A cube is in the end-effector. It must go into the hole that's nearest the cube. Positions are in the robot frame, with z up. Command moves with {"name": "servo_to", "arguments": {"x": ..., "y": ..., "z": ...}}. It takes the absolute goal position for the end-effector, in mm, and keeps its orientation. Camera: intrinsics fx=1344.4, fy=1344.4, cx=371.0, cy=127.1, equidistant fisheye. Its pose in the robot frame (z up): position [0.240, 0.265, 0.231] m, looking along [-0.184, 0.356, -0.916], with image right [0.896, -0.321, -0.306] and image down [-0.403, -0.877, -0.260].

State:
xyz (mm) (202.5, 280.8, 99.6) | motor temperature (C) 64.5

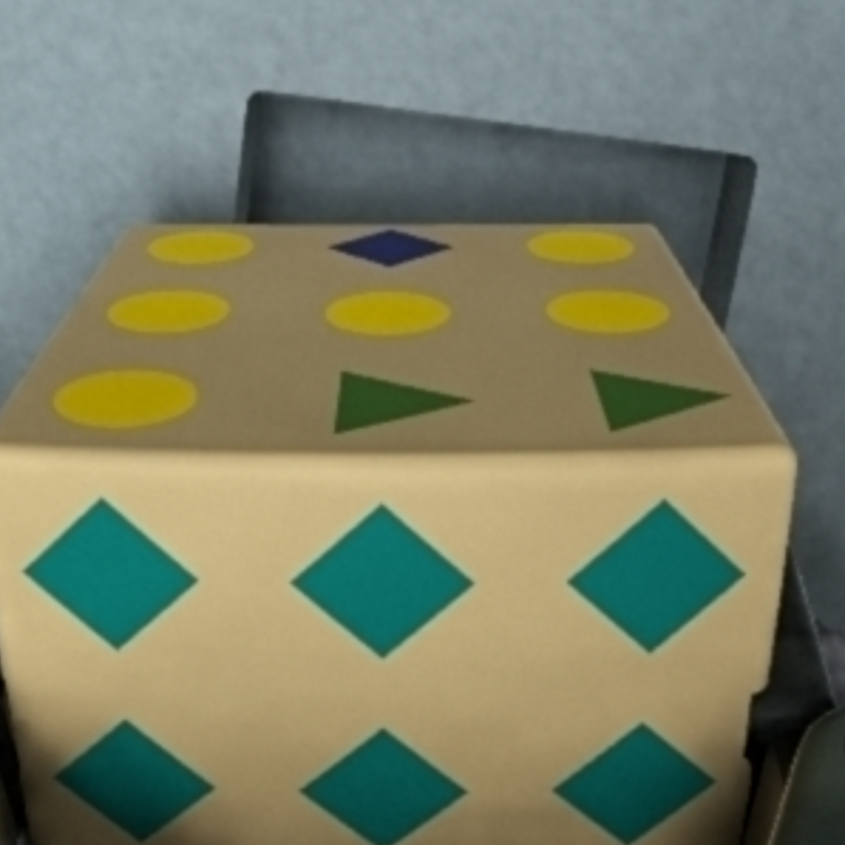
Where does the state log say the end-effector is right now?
(202.5, 280.8, 99.6)
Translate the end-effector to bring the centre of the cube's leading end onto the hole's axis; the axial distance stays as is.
{"name": "servo_to", "arguments": {"x": 213.5, "y": 282.8, "z": 100.2}}
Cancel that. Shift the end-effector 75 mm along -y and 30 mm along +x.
{"name": "servo_to", "arguments": {"x": 232.5, "y": 205.8, "z": 99.6}}
